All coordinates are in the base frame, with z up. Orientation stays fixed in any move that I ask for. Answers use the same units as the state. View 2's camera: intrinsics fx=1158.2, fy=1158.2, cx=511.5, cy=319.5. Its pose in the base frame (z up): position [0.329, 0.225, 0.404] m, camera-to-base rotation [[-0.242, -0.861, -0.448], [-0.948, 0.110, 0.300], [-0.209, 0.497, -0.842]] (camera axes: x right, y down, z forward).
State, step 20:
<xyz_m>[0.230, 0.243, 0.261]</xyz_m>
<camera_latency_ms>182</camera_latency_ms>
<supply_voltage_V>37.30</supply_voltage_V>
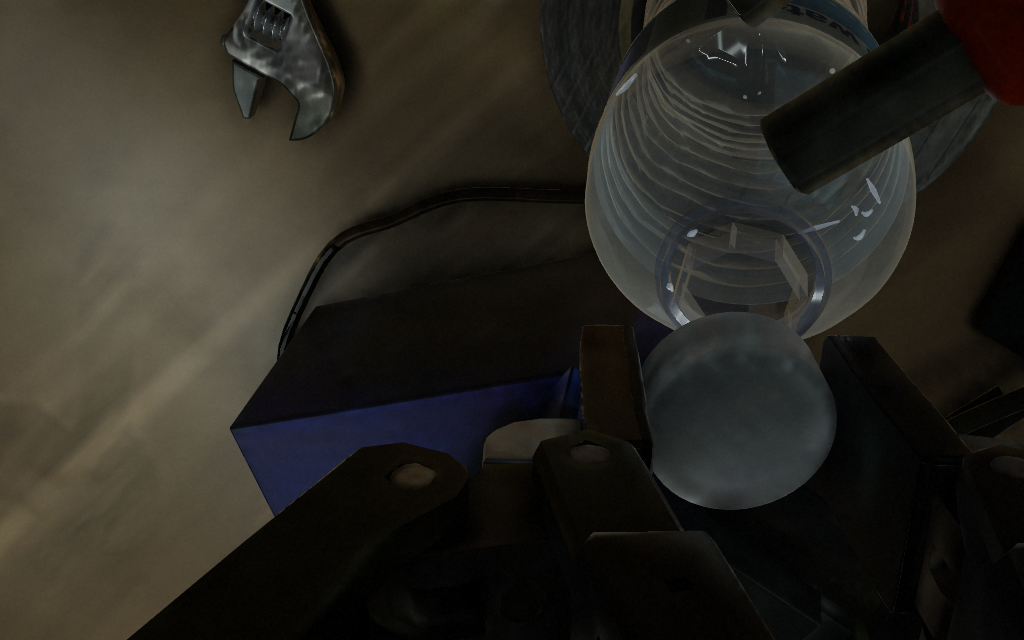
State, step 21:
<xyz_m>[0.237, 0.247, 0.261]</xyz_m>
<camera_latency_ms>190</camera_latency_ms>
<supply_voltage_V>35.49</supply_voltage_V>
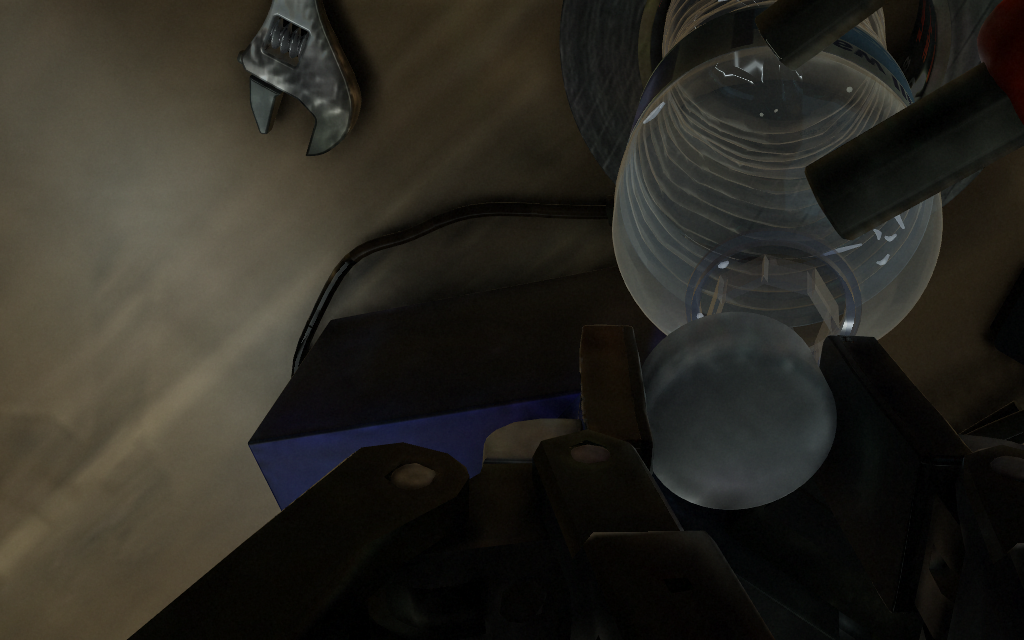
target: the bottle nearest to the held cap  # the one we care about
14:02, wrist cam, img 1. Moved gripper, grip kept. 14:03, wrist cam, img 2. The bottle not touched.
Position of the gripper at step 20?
[0.230, 0.243, 0.261]
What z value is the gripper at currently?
0.261
